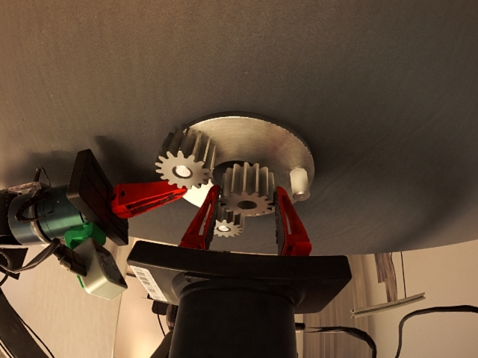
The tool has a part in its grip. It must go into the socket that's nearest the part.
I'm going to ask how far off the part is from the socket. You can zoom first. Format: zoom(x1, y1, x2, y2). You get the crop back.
zoom(160, 60, 320, 220)
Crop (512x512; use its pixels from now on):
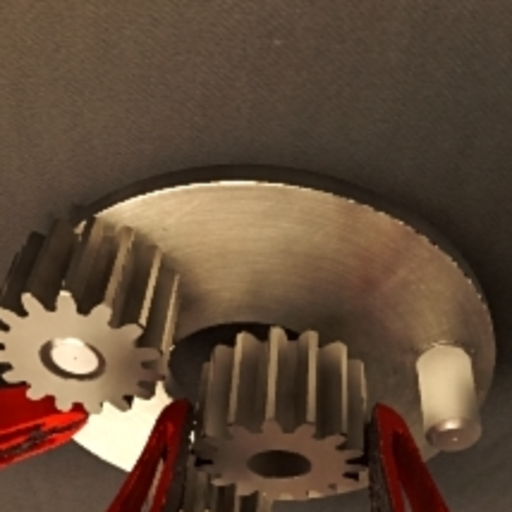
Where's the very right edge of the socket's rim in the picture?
(340, 389)
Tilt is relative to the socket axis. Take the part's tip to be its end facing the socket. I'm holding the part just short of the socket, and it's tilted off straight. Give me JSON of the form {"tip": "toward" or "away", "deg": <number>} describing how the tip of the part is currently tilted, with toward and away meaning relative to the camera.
{"tip": "toward", "deg": 4}
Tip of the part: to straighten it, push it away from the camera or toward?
Away
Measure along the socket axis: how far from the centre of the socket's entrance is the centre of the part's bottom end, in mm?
8.6 mm
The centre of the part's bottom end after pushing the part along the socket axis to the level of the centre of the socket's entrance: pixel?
(285, 352)
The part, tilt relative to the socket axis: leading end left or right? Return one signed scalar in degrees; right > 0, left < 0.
0
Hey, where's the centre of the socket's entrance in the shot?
(251, 384)
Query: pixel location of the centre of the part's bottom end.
(284, 377)
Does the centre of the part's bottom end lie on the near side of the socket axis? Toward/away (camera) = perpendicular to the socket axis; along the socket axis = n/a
Yes
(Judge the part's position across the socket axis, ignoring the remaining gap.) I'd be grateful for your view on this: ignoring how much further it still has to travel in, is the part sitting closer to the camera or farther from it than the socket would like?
closer
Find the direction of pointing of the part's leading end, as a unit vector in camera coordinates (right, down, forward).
[0.07, -0.82, 0.56]
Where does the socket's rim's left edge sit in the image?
(162, 378)
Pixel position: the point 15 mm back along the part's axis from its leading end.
(281, 427)
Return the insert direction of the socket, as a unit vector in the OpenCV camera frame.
[0.06, -0.78, 0.62]
